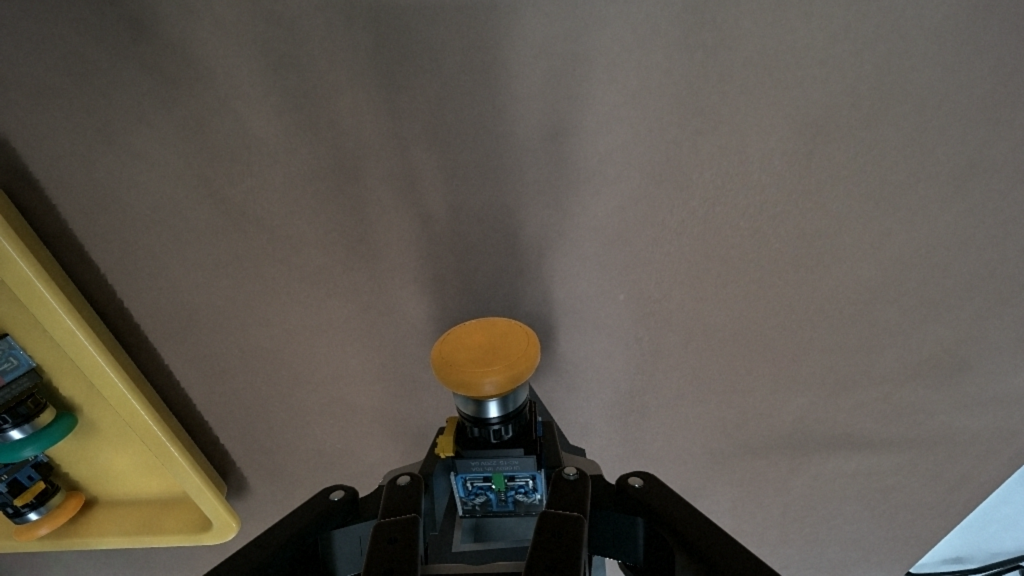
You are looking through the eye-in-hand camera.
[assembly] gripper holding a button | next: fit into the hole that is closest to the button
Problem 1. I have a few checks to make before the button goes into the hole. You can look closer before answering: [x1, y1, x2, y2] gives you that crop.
[360, 250, 670, 560]
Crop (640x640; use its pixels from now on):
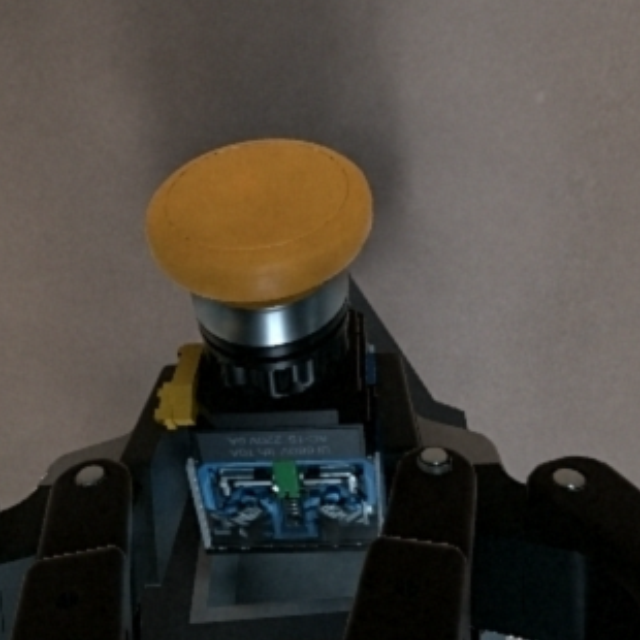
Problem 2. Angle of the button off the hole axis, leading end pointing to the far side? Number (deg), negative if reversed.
-3
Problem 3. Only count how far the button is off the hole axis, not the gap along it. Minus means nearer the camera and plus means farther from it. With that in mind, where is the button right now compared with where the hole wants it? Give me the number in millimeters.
+3.1 mm
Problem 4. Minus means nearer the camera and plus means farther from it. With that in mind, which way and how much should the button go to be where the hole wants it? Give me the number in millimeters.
-3.1 mm
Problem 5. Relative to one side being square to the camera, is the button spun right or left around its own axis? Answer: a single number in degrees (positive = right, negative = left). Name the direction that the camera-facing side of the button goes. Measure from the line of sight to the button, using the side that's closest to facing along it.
-10
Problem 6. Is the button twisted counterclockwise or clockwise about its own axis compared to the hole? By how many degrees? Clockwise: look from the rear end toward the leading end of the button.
1 degree clockwise
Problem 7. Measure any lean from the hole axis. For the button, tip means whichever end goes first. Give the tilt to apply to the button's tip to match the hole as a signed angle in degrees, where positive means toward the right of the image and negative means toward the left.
+6°
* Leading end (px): (299, 487)
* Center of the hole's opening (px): (308, 515)
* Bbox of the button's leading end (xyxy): [206, 429, 387, 555]
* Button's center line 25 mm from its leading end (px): (287, 405)
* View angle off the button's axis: 36 degrees
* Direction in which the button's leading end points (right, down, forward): [0.09, 0.90, 0.43]
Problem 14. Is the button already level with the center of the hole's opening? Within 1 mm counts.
No
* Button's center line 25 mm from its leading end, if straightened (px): (277, 414)
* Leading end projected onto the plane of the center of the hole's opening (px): (303, 502)
